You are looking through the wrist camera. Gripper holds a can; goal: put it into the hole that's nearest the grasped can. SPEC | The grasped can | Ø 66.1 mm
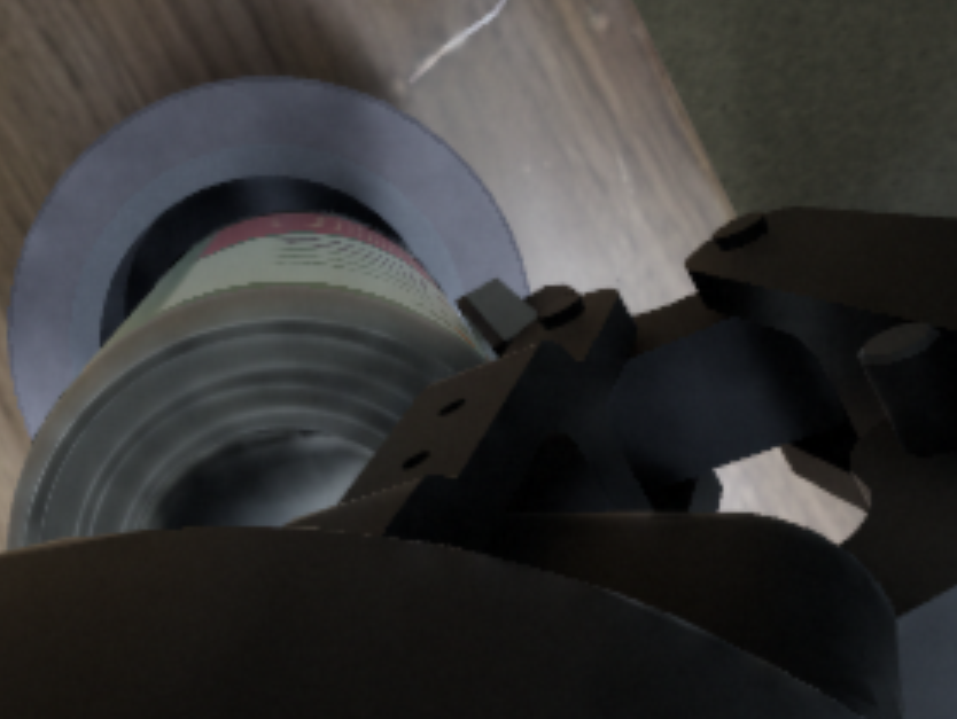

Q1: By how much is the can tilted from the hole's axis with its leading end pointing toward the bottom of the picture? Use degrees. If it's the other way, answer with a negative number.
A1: 1
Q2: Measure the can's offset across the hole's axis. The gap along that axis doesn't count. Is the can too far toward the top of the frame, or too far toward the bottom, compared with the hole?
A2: Too far toward the bottom
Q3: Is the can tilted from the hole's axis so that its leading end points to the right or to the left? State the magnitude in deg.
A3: Right, 1°
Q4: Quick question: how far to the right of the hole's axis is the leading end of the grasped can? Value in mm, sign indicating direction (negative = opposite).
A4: 5
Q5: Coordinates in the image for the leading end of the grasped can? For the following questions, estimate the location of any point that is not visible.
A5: (296, 376)
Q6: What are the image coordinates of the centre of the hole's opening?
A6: (269, 347)
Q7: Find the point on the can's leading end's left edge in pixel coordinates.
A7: (130, 374)
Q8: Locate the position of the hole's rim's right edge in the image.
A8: (439, 348)
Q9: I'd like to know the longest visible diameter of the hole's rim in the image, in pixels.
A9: 340 px
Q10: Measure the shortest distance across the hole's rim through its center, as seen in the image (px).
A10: 329 px
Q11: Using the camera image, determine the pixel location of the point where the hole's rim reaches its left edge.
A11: (99, 346)
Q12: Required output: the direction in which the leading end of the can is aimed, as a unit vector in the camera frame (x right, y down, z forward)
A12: [0.04, -0.21, 0.98]
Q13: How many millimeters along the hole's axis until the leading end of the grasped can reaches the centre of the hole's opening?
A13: Unclear from nearly end-on: about 0 to 6 mm. A side view would help.
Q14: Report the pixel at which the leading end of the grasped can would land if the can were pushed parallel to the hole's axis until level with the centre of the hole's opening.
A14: (296, 373)
